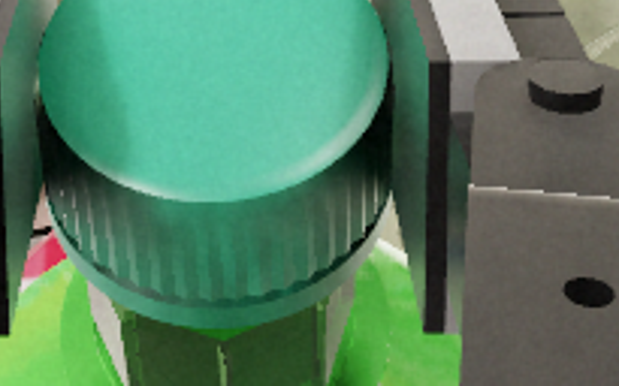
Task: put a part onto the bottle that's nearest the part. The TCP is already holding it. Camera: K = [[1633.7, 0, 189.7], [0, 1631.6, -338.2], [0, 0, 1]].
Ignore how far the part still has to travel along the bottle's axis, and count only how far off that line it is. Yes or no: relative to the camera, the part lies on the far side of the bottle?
No

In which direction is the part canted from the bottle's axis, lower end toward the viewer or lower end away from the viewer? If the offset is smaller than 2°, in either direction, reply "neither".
neither

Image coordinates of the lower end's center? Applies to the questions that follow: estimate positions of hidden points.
(219,170)

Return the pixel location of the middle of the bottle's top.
(218,227)

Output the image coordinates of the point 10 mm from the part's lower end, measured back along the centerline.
(215,98)

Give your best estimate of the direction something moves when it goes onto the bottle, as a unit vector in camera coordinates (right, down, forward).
[0.05, 0.81, 0.58]

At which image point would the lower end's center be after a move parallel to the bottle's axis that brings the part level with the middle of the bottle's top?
(223,241)

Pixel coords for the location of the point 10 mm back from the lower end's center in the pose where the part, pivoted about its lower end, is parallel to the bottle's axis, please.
(214,98)

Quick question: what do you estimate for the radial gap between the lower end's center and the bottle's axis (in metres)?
0.002
